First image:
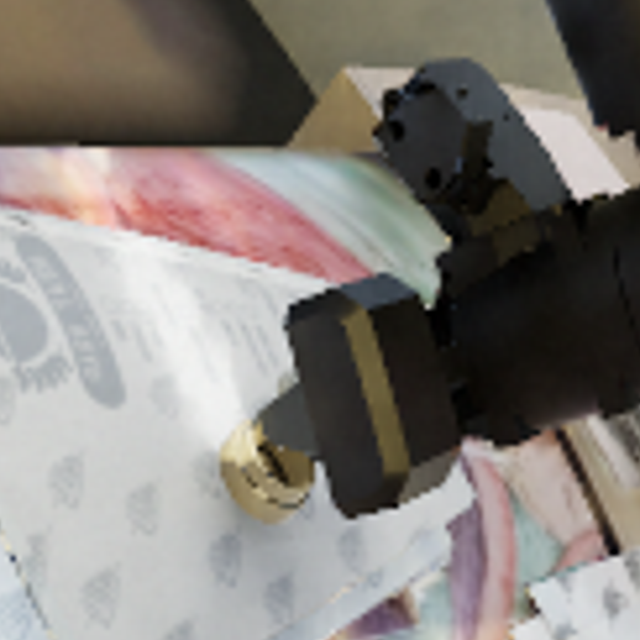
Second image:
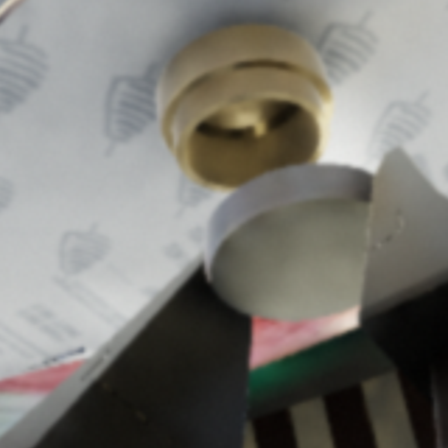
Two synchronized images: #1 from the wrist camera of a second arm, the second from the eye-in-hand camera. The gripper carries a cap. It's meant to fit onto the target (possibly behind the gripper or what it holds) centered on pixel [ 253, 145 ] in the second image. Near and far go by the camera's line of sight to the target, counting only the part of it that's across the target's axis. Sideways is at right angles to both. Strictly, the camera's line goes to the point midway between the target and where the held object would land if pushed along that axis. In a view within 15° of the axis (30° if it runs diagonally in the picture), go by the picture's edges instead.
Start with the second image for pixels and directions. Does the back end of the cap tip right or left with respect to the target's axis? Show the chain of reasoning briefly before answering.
Leading end at (304, 231)
10 mm back along its center line: (313, 273)
If it were straight, that would be at (315, 275)
The difference has a component of 2.2 px left
At about 5.37 px/mm, that's 2.2 / 5.37 = 0.4 mm
Its back end leans asin(0.4 / 10) = 2° that way, so its leading end points right
So: Left
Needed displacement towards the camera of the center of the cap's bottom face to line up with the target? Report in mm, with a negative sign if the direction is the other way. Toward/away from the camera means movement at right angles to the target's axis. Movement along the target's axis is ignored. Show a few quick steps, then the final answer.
The second image: leading end at (304, 231), target at (253, 145)
The first image: leading end at (314, 417), target at (283, 453)
Let g be the gap along the axis, d the offset away from the second image's camera, and s the offset to the right in the second image
s ≈ 6.1 mm
In the second image it looks 18.3 mm out along the axis: 0.78 g + 0.62 d - 0.01 s = 18.3
In the first image it looks -1.0 mm across the axis (down is positive): -0.77 d - 0.64 s = -1.0
Solving: g = 26.5 mm, d = -3.8 mm
So: -3.8
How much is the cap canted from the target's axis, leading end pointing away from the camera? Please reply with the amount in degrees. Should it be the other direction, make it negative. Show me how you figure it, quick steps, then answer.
If it were straight, the cap would be seen about 58° from end-on
It's seen about 52° from end-on
Its back end leans 58 - 52 = 6° towards the camera, so its leading end points away from the camera
So: 6
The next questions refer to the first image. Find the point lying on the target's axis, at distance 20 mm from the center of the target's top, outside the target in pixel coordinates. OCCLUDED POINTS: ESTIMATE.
(313, 421)
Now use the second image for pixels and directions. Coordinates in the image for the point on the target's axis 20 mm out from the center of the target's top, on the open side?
(270, 222)
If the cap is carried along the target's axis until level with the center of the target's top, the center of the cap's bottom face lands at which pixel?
(279, 128)
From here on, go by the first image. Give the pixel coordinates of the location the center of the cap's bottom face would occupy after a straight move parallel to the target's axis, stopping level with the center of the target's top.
(273, 458)
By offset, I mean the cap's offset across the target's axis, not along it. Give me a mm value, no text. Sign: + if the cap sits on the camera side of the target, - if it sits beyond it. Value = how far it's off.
7.2
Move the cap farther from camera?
Yes
